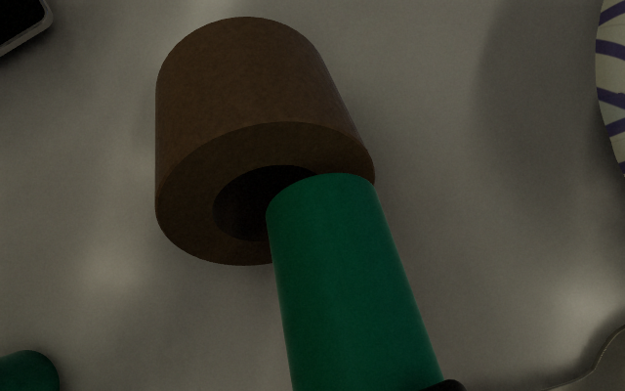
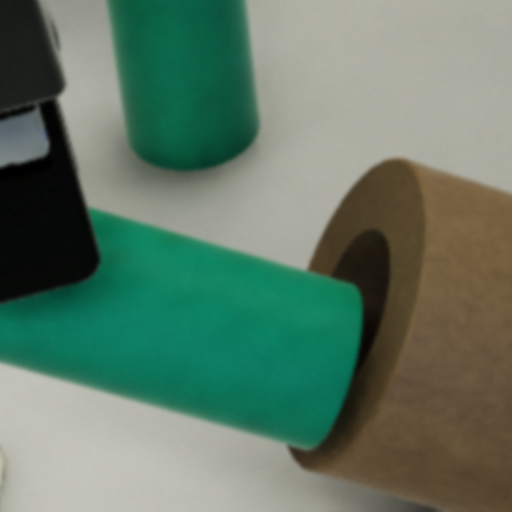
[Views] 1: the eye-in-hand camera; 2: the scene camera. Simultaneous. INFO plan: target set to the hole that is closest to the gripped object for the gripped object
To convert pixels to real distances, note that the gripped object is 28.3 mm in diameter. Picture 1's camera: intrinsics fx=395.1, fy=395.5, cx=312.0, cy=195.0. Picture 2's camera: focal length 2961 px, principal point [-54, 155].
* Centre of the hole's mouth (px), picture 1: [272, 207]
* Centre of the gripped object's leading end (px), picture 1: [321, 207]
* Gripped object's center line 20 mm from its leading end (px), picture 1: [340, 281]
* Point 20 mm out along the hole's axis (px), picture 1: [288, 276]
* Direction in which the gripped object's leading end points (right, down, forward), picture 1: [-0.20, -0.80, 0.56]
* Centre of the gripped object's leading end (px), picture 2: [331, 367]
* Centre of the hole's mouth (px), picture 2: [350, 312]
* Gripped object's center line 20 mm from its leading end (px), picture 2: [216, 334]
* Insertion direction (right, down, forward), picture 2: [0.93, 0.29, 0.22]
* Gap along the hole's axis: 3 mm
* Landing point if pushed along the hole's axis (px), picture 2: [347, 372]
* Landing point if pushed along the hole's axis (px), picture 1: [318, 198]
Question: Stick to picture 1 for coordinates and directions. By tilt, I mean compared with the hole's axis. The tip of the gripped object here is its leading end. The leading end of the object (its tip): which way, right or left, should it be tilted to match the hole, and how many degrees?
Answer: Left, 3°
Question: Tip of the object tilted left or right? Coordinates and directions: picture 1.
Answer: Right
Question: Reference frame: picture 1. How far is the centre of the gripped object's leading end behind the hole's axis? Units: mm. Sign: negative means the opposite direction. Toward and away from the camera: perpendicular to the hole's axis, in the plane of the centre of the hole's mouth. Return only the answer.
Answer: 2
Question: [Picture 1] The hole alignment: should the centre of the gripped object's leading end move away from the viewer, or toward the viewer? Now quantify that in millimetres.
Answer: 2 mm toward
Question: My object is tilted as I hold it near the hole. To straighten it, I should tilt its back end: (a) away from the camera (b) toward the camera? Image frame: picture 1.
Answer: b
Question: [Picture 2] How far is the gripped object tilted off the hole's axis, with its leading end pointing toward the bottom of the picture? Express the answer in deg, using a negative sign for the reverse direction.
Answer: -1
